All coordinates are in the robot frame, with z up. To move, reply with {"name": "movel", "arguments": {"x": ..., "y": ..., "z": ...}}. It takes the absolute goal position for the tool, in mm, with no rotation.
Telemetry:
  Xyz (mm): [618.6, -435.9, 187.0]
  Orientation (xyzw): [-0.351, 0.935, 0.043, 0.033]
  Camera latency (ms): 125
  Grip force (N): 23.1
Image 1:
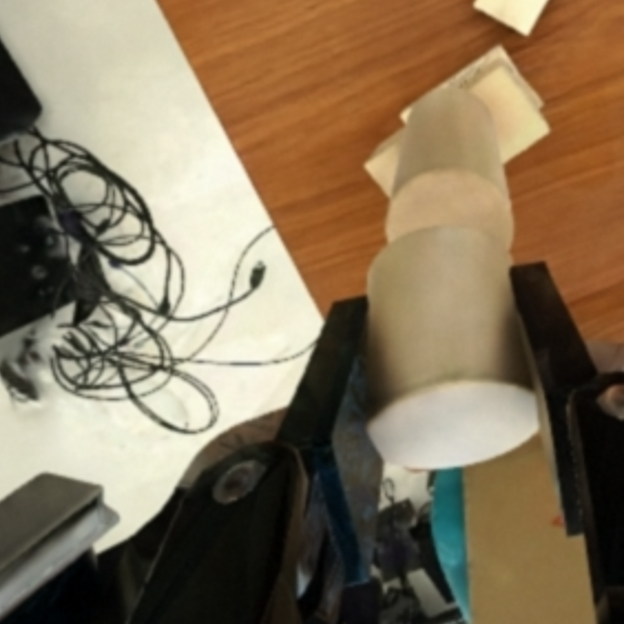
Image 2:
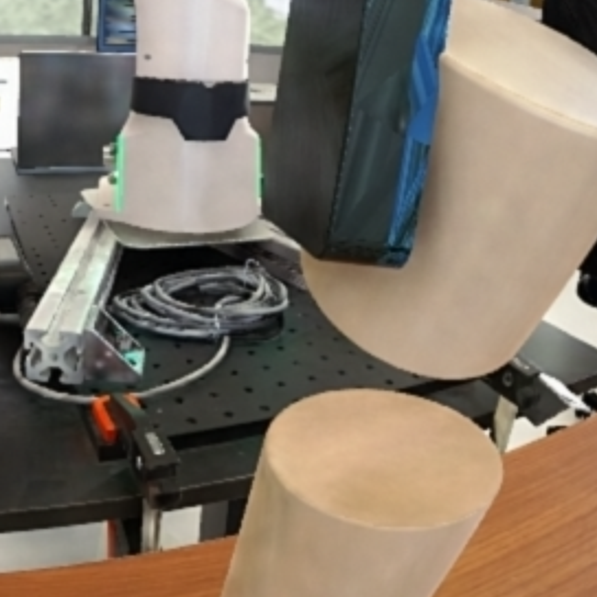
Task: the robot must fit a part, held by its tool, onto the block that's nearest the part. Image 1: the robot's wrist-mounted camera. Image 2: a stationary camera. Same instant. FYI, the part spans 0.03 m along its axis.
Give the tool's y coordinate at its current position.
-435.9 mm
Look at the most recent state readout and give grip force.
23.1 N
